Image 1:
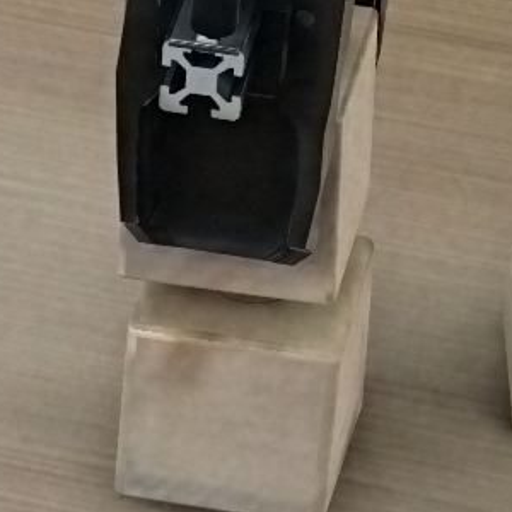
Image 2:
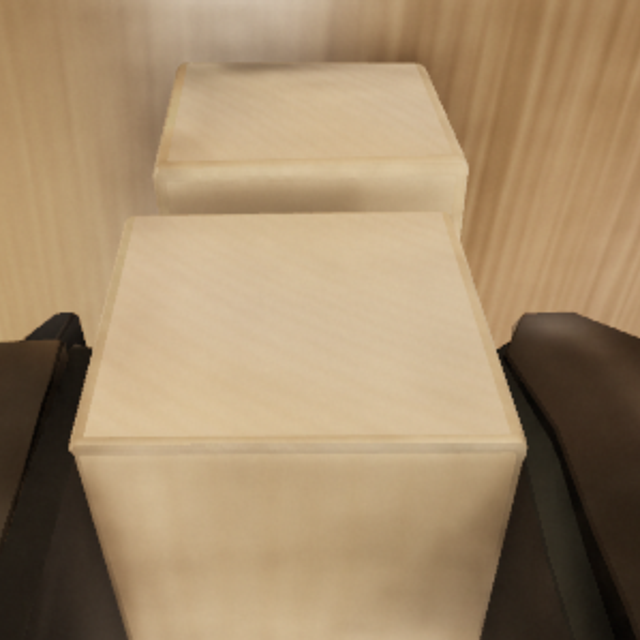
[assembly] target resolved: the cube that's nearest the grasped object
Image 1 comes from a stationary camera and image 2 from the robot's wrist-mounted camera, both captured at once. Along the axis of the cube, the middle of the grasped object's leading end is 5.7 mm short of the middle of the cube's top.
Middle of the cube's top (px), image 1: (253, 278)
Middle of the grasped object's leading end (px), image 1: (244, 233)
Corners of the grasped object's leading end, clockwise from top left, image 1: (156, 160), (369, 190), (336, 310), (115, 278)
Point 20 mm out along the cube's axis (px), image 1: (263, 156)
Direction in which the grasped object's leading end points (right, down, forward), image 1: [-0.02, 0.85, 0.53]
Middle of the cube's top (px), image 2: (312, 293)
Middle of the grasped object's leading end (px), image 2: (294, 339)
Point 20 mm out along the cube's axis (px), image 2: (321, 416)
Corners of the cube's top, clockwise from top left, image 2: (148, 168), (476, 157), (443, 392), (182, 400)
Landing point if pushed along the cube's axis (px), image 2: (293, 308)
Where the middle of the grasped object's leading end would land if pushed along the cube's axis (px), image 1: (242, 268)

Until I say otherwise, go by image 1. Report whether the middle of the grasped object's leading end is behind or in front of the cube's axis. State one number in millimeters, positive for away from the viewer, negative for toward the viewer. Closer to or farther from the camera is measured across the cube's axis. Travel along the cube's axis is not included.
2

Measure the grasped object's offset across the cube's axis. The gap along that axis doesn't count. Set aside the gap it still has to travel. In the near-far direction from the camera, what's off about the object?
It's too far from the camera.

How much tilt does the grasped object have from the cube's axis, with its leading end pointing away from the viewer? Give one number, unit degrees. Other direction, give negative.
-1

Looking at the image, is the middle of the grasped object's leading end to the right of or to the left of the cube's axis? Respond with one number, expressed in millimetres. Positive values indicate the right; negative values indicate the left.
-2

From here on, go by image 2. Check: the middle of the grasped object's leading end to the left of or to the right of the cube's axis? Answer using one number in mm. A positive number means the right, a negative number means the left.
-2

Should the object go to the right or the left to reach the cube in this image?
The right

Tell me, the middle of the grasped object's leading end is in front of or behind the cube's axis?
Behind

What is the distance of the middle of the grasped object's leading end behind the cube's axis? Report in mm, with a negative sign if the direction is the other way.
2
